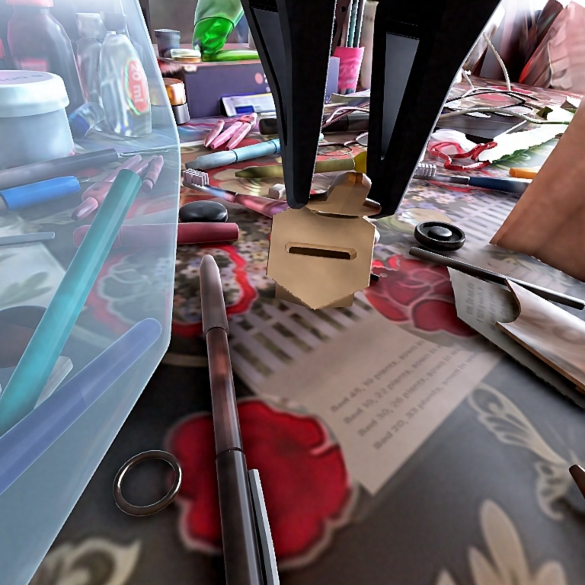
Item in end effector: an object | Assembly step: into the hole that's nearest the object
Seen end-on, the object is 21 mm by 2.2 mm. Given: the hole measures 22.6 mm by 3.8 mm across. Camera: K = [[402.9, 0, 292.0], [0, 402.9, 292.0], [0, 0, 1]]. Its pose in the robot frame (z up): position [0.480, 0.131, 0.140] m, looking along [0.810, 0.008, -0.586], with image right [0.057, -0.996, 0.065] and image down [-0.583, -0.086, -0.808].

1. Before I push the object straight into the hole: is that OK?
No. Move the object 4.7 mm left and 10.8 mm down in the image. Then guide it straight in.

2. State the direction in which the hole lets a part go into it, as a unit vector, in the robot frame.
[0.84, -0.04, -0.54]

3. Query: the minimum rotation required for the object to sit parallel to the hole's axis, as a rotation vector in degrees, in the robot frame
[0, 1, 0]

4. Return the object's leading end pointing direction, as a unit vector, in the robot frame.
[0.85, -0.03, -0.53]

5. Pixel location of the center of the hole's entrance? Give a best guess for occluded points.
(320, 250)

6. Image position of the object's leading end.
(335, 215)

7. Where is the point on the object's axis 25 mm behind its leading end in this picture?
(342, 203)

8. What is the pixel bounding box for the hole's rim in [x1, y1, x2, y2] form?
[284, 242, 357, 259]

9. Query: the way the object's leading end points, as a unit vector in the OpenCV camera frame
[0.04, -0.07, 1.00]

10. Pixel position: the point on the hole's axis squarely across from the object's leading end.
(320, 250)

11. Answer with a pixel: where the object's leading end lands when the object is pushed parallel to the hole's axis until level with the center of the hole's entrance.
(335, 216)
